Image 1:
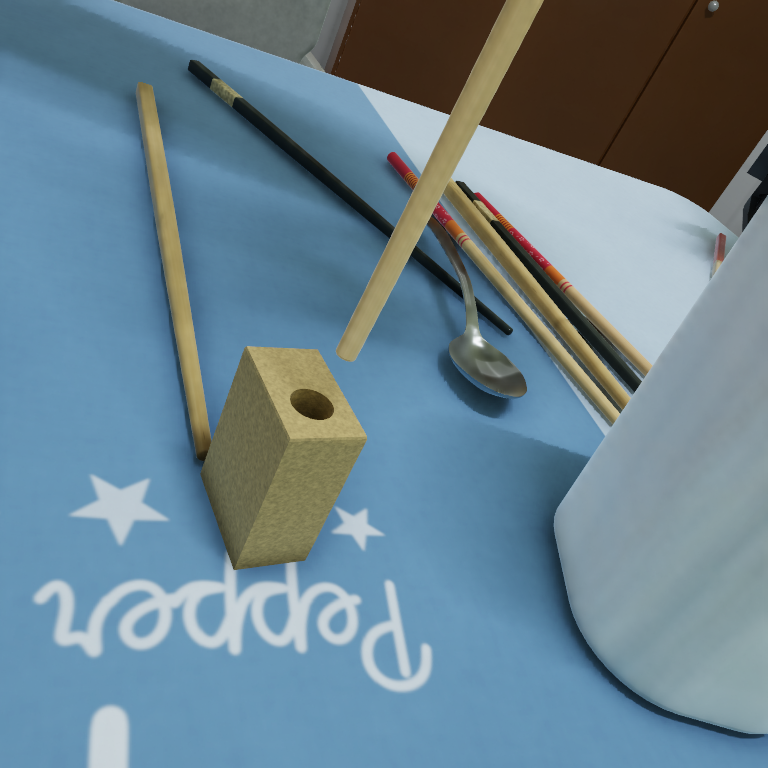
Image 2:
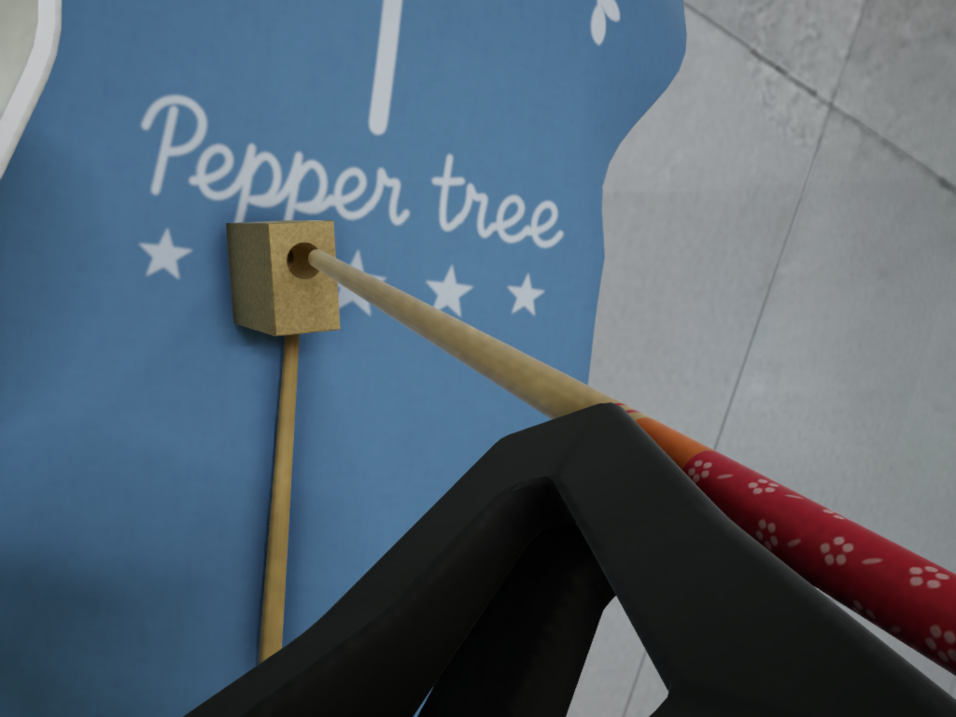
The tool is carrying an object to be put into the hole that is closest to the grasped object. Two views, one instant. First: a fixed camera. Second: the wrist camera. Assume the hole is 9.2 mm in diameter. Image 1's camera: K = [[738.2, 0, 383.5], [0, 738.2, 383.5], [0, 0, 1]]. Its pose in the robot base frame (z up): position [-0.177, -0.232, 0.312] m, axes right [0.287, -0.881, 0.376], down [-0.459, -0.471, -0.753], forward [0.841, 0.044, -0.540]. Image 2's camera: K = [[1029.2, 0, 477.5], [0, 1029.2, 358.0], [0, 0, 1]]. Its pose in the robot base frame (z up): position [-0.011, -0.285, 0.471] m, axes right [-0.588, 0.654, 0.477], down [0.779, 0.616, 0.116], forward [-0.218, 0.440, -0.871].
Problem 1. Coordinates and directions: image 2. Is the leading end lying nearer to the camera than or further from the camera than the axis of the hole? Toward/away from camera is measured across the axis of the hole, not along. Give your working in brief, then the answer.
Image 2: leading end at (316,258), hole at (304,260)
Image 1: leading end at (344,356), hole at (312,404)
Let g be the gap along the axis, d the offset away from image 2's camera, and s the offset downward in image 2
s ≈ -1.0 mm
In image 2 it looks 2.6 mm out along the axis: 0.33 g + 0.95 d + 0.01 s = 2.6
In image 1 it looks 10.6 mm out along the axis: 0.8 g - 0.27 d + 0.53 s = 10.6
Solving: g = 13.3 mm, d = -1.9 mm
So: nearer
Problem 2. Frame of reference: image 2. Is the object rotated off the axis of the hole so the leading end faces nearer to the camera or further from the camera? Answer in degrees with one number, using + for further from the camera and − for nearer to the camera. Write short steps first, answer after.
Leading end at (316,258)
50 mm back along its center line: (375,291)
If it were straight, that would be at (403,266)
The difference has a component of 25.2 px nearer to the camera
At about 4.75 px/mm, that's 25.2 / 4.75 = 5.3 mm
Its rear end leans asin(5.3 / 50) = 6° that way, so its leading end points further from the camera
So: 6
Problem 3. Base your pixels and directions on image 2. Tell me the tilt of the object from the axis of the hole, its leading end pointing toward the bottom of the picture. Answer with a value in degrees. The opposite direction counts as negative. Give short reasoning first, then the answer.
Leading end at (316,258)
50 mm back along its center line: (375,291)
If it were straight, that would be at (403,266)
The difference has a component of 28.0 px toward the bottom of the picture
At about 5.18 px/mm, that's 28.0 / 5.18 = 5.4 mm
Its rear end leans asin(5.4 / 50) = 6° that way, so its leading end points toward the top of the picture
So: -6
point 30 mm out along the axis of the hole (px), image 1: (367,278)
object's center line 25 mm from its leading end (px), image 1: (403,239)
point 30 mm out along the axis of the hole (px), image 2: (349,265)
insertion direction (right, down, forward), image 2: [-0.48, -0.12, 0.87]
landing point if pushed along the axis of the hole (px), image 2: (298,256)
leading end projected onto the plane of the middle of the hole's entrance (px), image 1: (321,408)
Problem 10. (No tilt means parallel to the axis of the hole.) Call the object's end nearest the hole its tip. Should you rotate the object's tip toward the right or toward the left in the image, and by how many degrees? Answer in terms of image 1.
Toward the right, 2°
